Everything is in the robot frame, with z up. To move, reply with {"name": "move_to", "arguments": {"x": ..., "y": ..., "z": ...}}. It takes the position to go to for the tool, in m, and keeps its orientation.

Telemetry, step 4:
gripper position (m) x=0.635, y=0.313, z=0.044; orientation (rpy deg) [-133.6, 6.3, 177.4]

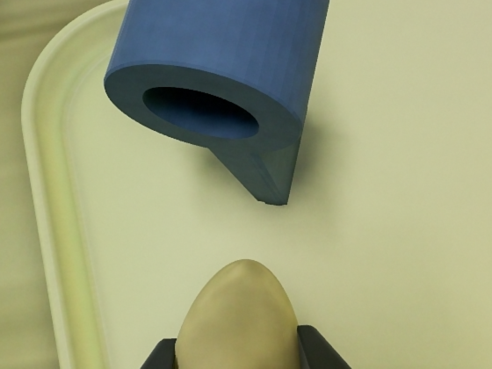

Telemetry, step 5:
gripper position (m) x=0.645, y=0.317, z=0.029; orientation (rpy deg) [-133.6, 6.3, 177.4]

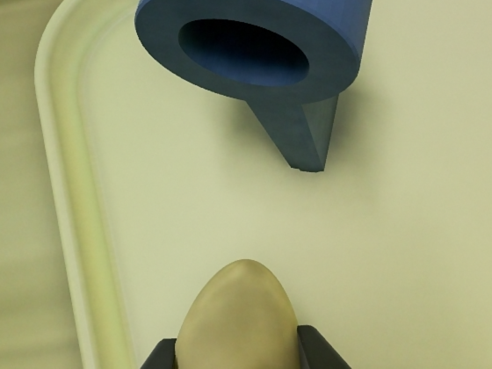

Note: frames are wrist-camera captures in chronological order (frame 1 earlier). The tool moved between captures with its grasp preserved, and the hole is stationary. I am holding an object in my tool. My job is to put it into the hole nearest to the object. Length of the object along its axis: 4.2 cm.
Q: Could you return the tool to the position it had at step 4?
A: {"name": "move_to", "arguments": {"x": 0.635, "y": 0.313, "z": 0.044}}
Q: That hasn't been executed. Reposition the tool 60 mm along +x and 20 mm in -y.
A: {"name": "move_to", "arguments": {"x": 0.705, "y": 0.297, "z": 0.029}}
